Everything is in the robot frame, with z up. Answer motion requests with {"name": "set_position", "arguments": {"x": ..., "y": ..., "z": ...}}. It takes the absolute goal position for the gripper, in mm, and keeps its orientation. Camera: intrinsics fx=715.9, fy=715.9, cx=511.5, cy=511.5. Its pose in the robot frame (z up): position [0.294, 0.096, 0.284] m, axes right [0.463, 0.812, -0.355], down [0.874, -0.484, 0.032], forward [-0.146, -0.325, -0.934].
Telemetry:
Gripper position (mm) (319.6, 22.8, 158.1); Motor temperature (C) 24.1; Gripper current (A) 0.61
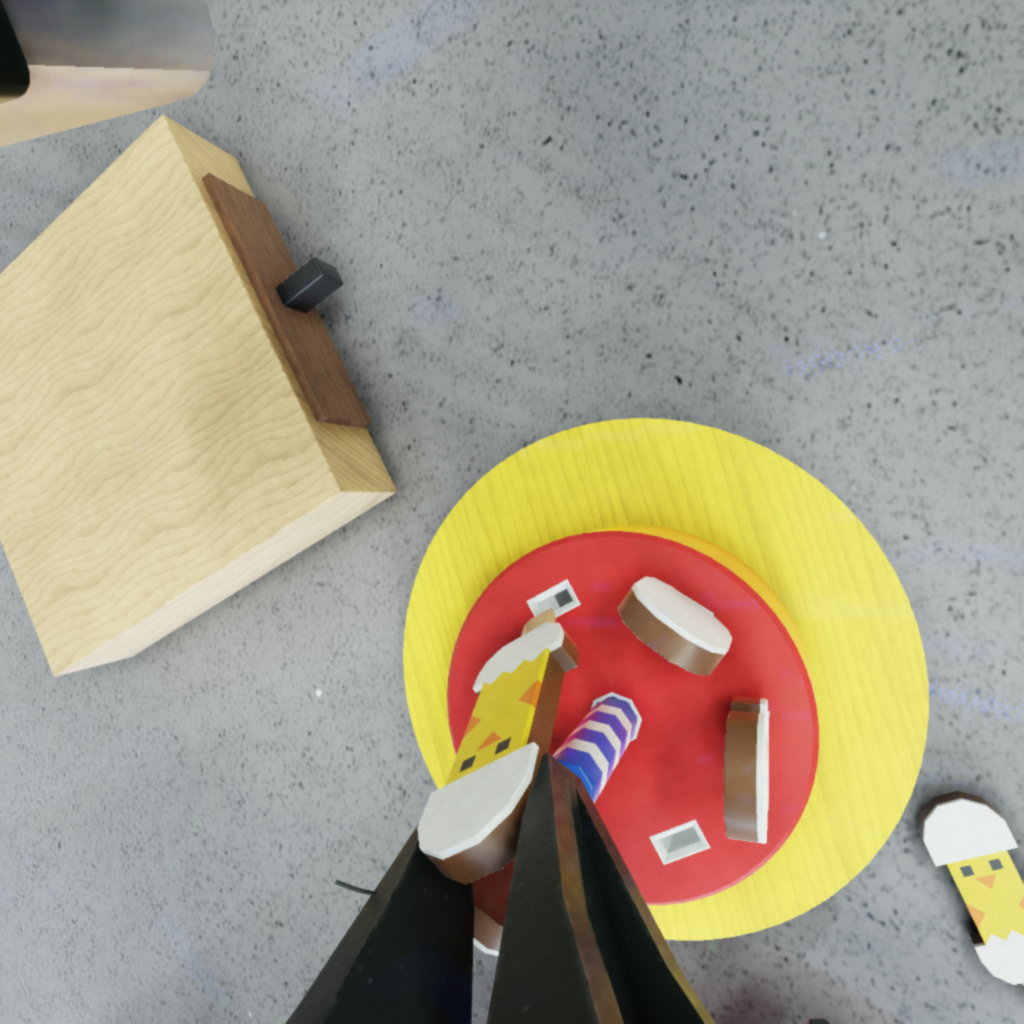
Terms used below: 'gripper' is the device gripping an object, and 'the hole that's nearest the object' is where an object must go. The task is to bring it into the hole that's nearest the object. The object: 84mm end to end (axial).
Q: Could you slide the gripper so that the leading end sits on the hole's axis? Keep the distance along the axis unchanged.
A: {"name": "set_position", "arguments": {"x": 318.0, "y": 25.0, "z": 158.1}}
